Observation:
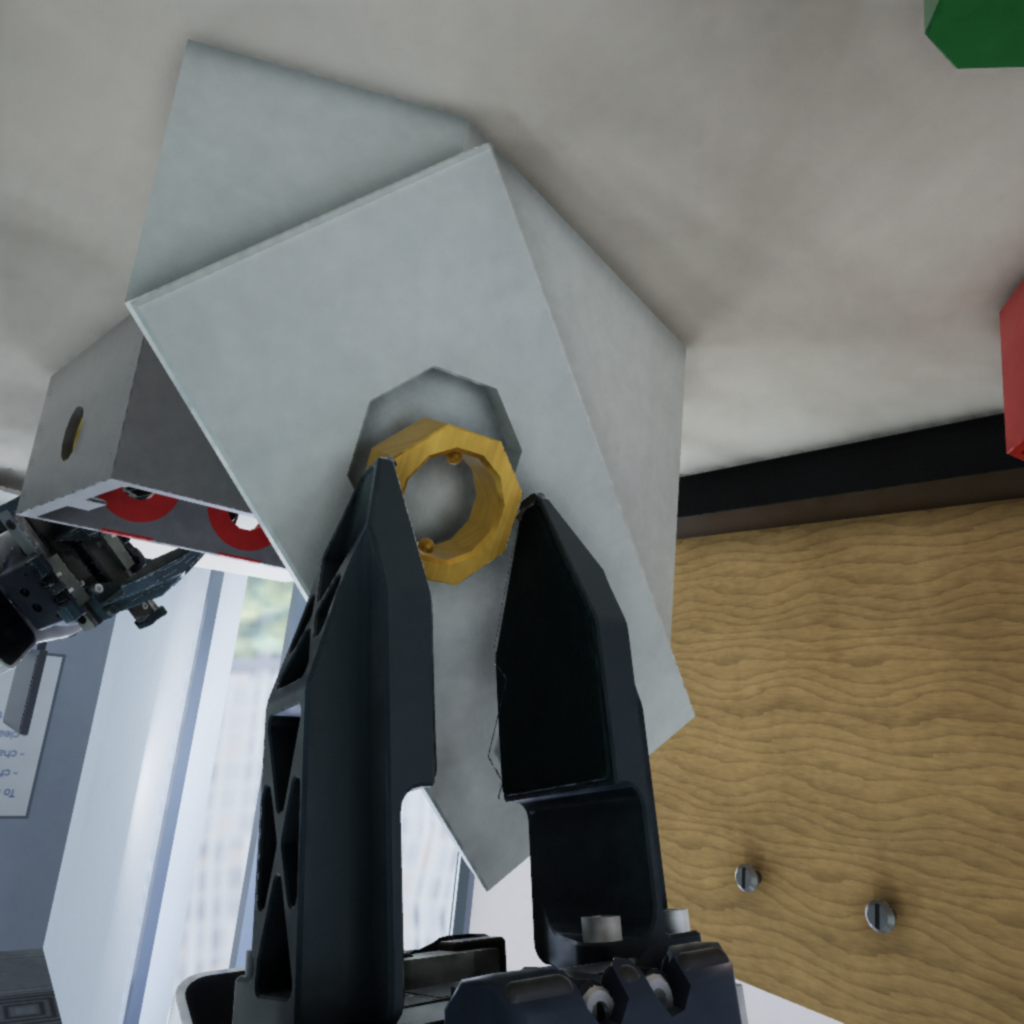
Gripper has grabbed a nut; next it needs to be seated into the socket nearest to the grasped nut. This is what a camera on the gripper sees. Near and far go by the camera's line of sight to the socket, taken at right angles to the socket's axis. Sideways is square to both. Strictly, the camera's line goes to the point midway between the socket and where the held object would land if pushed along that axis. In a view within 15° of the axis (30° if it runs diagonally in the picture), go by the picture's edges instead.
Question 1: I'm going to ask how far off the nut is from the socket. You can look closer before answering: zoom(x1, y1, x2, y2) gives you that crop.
zoom(230, 370, 670, 810)
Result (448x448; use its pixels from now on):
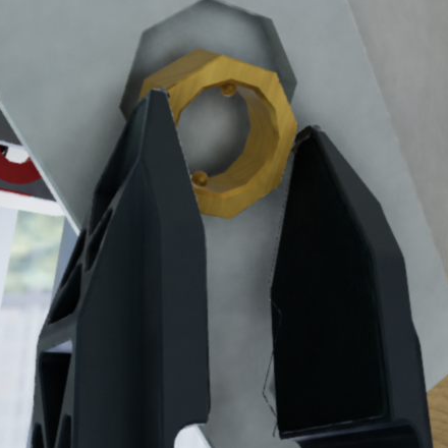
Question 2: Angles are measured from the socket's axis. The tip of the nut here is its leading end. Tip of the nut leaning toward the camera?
Yes
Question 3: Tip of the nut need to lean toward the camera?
No
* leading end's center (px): (201, 128)
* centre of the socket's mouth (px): (213, 94)
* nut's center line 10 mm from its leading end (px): (227, 139)
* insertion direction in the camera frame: [-0.49, -0.22, 0.84]
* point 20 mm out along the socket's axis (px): (264, 115)
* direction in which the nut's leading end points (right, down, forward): [-0.52, -0.22, 0.82]
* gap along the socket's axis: 2 mm
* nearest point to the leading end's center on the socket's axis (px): (217, 95)
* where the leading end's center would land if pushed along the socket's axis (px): (197, 126)
